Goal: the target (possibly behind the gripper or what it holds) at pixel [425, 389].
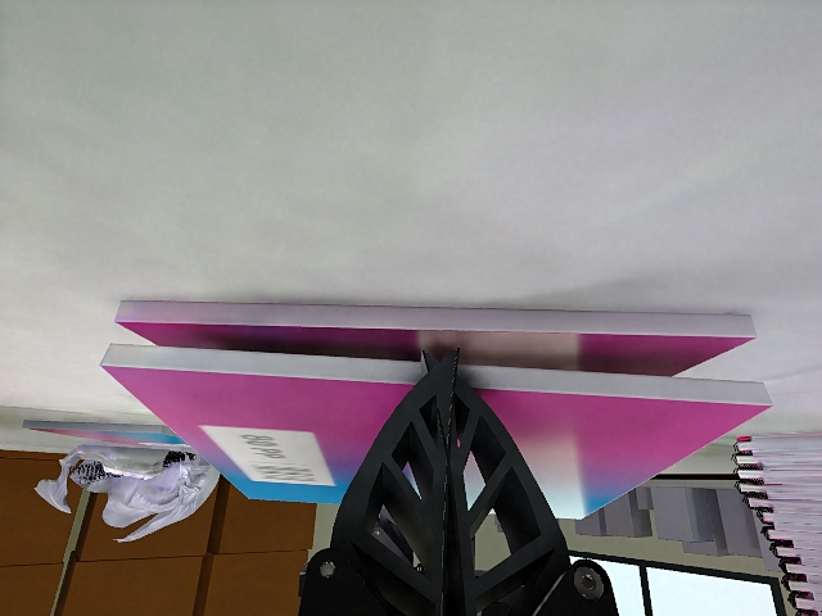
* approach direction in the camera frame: [0.03, -0.93, 0.37]

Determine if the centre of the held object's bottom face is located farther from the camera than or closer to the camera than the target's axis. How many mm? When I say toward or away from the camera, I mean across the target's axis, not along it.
Can't tell exactly from this view: somewhere between 19.0 mm closer and 5.0 mm closer. I'd look again from closer, or from another side.
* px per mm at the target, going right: 2.1
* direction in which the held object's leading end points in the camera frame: [0.05, -0.82, 0.58]

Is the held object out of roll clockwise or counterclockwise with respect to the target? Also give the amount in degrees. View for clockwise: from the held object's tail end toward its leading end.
2.4 degrees clockwise
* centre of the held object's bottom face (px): x=422, y=451

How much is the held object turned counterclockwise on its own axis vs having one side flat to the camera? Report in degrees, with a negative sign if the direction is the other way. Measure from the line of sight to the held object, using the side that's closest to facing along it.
-2.1

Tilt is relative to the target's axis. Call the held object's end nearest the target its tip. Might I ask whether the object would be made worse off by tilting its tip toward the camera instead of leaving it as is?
No

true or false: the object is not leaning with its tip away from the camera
false
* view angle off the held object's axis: 72.2 degrees

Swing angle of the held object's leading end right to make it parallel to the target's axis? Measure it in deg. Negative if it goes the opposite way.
-0.8
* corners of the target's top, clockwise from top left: x=112, y=321, x=759, y=337, x=573, y=421, x=279, y=412
